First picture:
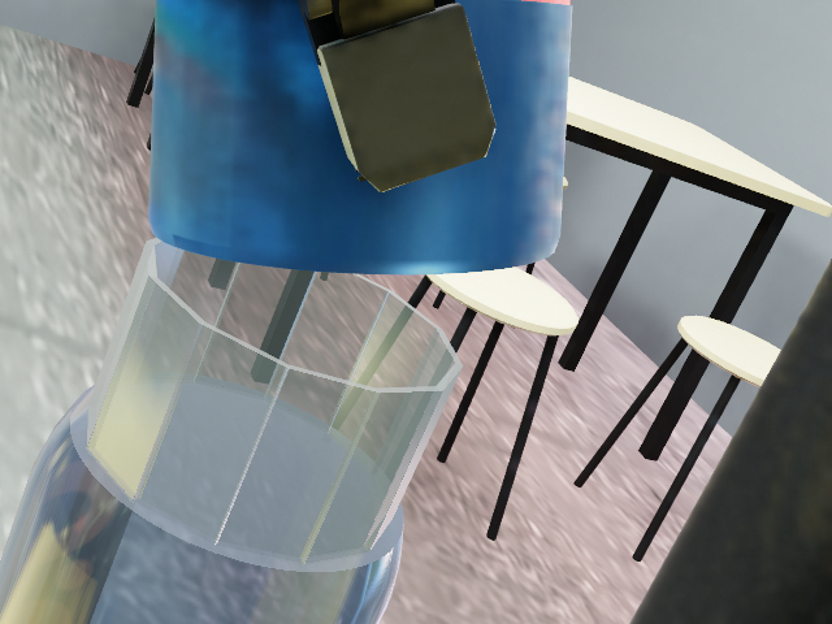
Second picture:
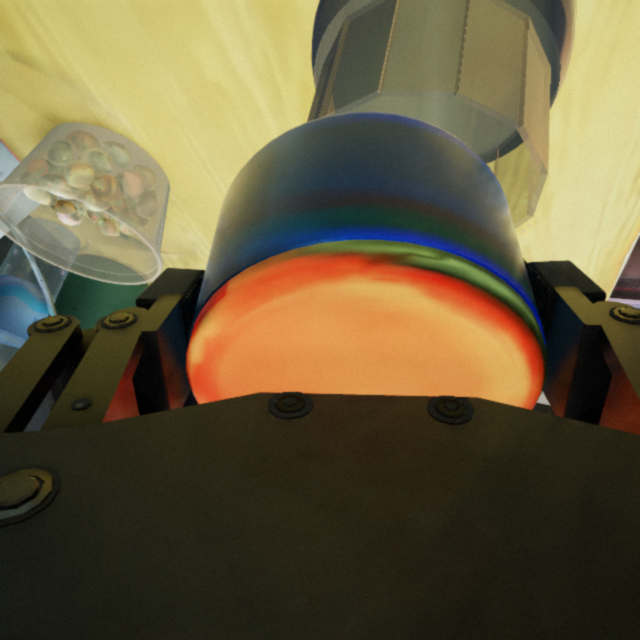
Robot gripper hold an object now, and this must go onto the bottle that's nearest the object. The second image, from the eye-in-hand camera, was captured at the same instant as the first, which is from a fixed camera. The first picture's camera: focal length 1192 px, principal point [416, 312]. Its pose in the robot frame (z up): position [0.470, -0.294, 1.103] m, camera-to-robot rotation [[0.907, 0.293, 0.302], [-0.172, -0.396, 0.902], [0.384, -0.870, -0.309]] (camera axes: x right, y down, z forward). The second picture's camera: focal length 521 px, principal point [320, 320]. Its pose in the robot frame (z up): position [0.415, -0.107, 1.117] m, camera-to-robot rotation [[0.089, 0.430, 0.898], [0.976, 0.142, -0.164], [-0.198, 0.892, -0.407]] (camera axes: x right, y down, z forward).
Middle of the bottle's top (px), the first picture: [307, 304]
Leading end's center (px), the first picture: [355, 233]
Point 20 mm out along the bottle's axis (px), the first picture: [351, 197]
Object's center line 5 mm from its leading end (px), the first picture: [357, 201]
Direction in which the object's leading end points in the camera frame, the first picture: [-0.05, 0.97, 0.23]
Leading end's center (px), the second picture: [361, 247]
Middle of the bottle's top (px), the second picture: [415, 189]
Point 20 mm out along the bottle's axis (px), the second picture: [404, 261]
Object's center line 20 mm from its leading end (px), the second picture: [361, 311]
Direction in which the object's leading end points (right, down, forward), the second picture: [0.05, -0.73, 0.68]
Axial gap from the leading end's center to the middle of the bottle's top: 17 mm
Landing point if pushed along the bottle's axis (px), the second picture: [373, 186]
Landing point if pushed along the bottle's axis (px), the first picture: [316, 329]
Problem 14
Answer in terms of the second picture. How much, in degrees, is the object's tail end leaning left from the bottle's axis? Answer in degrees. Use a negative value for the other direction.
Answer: -8.2
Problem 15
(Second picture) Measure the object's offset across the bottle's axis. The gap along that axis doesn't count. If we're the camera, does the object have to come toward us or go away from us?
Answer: toward us
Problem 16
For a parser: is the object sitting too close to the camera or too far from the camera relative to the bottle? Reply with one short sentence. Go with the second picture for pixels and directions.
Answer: It is too far from the camera.
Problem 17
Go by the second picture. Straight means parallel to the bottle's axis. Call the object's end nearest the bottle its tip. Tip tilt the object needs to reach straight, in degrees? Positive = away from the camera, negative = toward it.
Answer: -18.7°
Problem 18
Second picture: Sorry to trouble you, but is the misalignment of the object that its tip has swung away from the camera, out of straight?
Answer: Yes
